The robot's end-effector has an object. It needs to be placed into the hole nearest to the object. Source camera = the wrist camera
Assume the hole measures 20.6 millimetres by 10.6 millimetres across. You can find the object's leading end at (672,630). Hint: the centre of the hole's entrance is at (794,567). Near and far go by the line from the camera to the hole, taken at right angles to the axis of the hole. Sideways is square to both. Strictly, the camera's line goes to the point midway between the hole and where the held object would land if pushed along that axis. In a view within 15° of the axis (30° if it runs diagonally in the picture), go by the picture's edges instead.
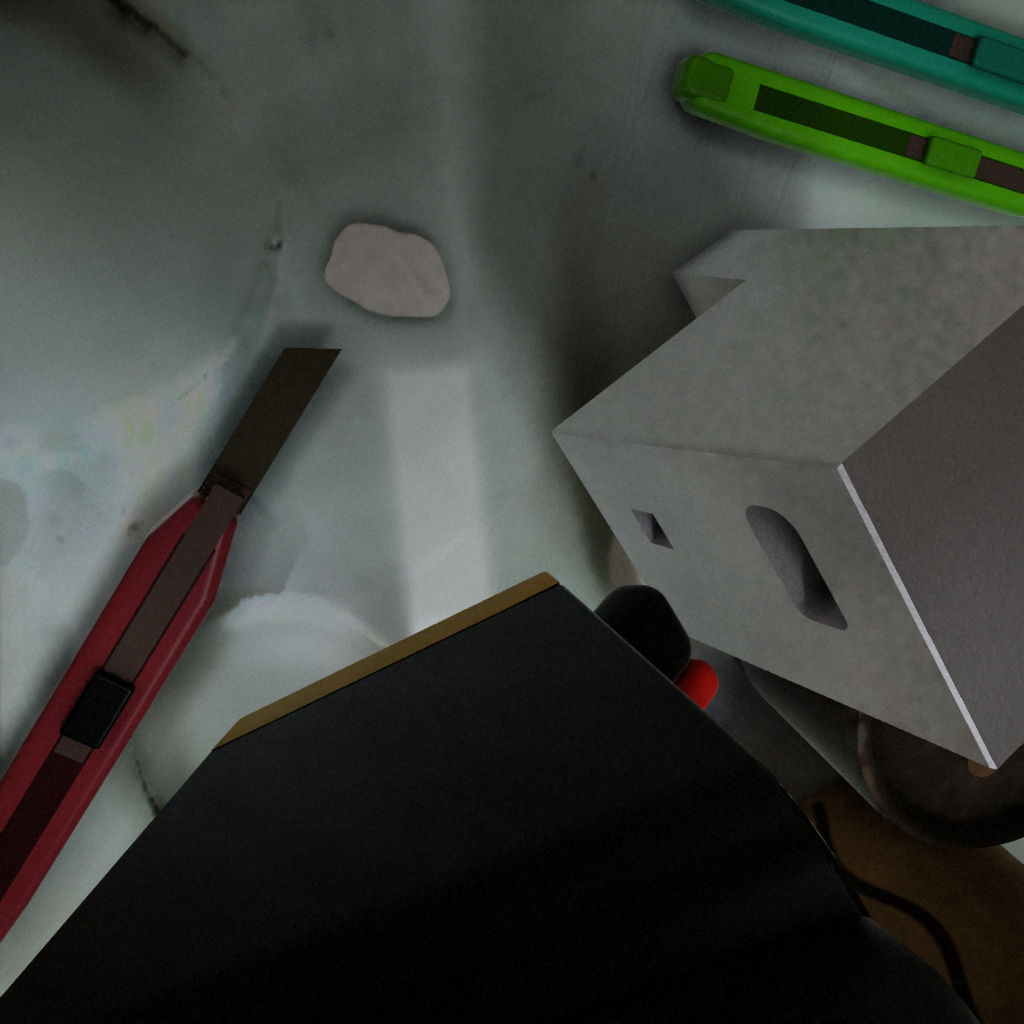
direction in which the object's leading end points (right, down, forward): [0.60, -0.61, 0.52]
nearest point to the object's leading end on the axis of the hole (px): (705,646)
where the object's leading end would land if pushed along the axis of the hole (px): (757,555)
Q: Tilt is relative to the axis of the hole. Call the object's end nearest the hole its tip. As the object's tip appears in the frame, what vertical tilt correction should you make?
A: Tip tilted down
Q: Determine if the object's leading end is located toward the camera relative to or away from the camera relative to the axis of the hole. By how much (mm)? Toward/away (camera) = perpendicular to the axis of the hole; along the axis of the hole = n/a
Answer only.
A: away, 6.5 mm
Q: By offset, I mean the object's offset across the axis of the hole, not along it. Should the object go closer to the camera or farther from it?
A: Closer
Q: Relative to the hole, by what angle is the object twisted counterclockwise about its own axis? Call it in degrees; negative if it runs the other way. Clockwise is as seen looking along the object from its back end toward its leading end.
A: -1
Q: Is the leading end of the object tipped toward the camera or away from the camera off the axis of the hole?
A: away
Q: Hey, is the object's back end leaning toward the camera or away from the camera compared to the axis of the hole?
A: toward
